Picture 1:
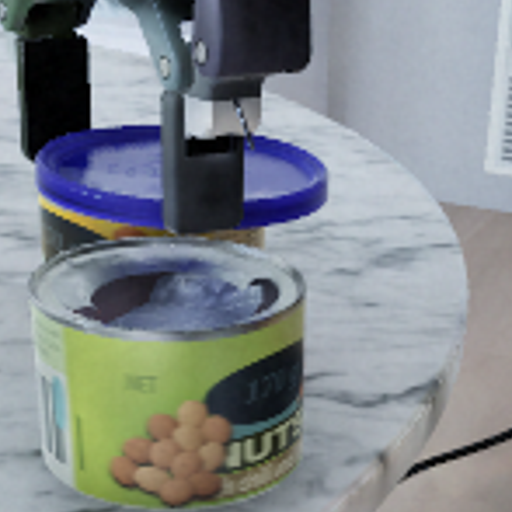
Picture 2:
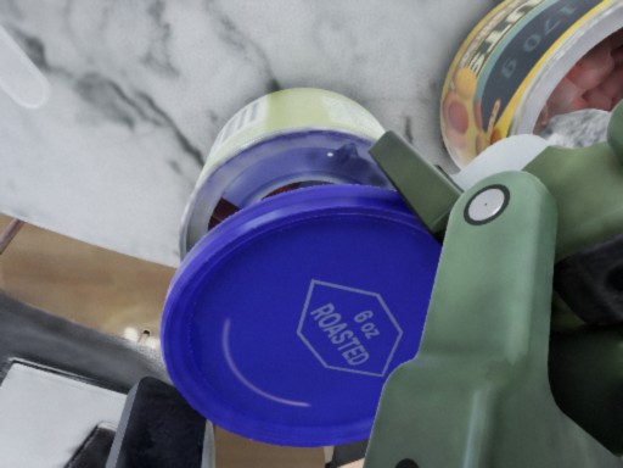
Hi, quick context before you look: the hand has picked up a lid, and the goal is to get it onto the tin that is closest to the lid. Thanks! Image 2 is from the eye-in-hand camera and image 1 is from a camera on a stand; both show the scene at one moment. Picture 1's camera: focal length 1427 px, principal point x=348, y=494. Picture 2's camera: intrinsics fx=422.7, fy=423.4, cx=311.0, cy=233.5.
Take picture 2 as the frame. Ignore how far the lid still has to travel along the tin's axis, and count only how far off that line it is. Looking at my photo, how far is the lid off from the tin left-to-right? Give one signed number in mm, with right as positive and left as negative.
+1.2 mm
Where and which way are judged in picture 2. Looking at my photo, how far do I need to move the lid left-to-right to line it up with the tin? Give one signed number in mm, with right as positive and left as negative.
-1.2 mm
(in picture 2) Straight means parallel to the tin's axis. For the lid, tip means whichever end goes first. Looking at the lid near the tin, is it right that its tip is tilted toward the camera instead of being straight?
Yes
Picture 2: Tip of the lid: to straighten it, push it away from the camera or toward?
Away
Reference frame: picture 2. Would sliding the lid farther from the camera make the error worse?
Yes
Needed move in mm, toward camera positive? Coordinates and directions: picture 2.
4.9 mm
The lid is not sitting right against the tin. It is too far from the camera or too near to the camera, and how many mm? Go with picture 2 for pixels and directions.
Too far from the camera, by 4.9 mm.
